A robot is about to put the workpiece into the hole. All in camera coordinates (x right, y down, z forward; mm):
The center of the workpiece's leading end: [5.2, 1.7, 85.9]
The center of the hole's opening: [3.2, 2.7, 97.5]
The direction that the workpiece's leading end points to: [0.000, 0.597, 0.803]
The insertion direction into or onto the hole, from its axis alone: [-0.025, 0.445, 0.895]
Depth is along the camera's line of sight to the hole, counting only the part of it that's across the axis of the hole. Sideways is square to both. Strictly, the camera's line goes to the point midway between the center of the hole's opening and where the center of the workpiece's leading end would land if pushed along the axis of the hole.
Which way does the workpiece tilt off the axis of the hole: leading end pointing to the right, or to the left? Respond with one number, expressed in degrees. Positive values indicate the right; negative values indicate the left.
3
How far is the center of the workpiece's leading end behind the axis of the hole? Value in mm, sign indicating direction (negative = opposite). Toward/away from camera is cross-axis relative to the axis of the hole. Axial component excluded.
-3.9
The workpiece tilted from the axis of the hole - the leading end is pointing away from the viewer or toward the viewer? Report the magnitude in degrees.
10 degrees toward
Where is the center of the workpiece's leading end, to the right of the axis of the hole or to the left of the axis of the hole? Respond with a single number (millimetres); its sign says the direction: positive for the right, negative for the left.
2.3
